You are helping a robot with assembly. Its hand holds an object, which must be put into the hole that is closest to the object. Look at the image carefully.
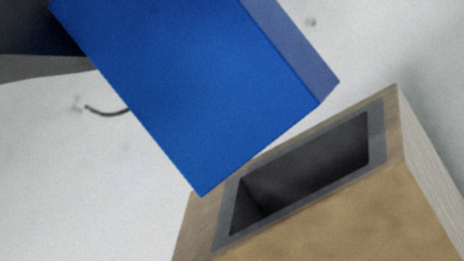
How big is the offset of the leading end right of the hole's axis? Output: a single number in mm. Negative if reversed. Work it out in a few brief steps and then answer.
Leading end at (273, 137), hole at (300, 171)
Gap along the axis ≈ 11.7 mm
Pushed straight in, it lands at (293, 170)
Its miss has a component of 5.7 px left
Scale that way ≈ 3.36 px/mm
Offset = 5.7 / 3.36 = 1.7 mm
Final answer: -1.7

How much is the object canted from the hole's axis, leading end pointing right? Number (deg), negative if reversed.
7

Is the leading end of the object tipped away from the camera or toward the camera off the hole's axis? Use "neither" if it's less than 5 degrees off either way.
toward

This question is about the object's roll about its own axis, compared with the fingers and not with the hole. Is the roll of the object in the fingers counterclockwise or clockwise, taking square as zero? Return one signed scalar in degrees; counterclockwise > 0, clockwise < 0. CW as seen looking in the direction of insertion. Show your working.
Across its leading end, its midline runs from (216, 182) to (331, 92)
Square in the fingers, that would run from (216, 182) to (331, 92)
So it's rolled about 0°
Final answer: 0

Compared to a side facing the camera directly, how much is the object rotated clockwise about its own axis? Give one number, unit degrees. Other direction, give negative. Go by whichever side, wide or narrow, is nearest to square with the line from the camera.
14

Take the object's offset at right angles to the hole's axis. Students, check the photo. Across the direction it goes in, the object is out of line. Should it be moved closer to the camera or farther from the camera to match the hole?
Closer

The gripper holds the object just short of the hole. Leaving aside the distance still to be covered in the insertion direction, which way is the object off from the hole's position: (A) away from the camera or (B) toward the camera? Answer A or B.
A

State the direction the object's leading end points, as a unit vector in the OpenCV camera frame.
[0.62, 0.78, 0.05]

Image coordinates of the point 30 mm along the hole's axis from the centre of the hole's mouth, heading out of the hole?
(249, 86)

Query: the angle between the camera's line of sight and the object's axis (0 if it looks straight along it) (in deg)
88 degrees
